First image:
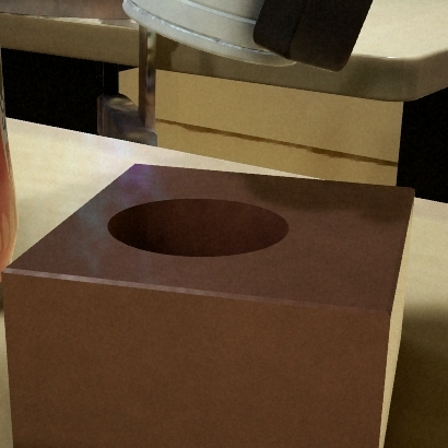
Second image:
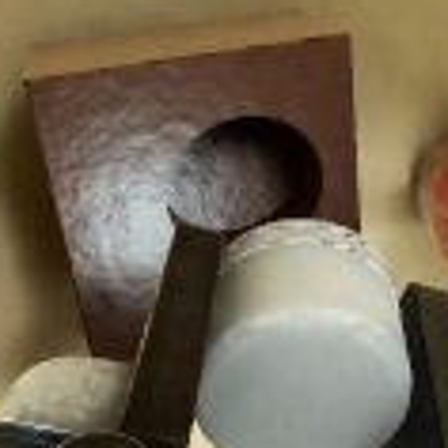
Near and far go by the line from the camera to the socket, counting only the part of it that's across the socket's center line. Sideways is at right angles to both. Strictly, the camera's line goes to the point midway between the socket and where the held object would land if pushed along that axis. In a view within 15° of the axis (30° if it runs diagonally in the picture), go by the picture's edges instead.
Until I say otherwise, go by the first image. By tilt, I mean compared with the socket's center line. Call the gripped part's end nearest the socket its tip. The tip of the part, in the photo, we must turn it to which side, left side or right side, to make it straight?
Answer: right
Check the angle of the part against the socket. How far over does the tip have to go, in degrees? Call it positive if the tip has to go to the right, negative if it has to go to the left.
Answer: +15°
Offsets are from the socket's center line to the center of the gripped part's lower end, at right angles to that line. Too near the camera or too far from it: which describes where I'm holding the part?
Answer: Too far from it.
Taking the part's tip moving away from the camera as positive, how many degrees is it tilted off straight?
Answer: 4°
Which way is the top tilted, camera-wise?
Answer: Toward the camera.
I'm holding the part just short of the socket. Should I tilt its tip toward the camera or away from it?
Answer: Toward the camera.
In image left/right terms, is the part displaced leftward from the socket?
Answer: No
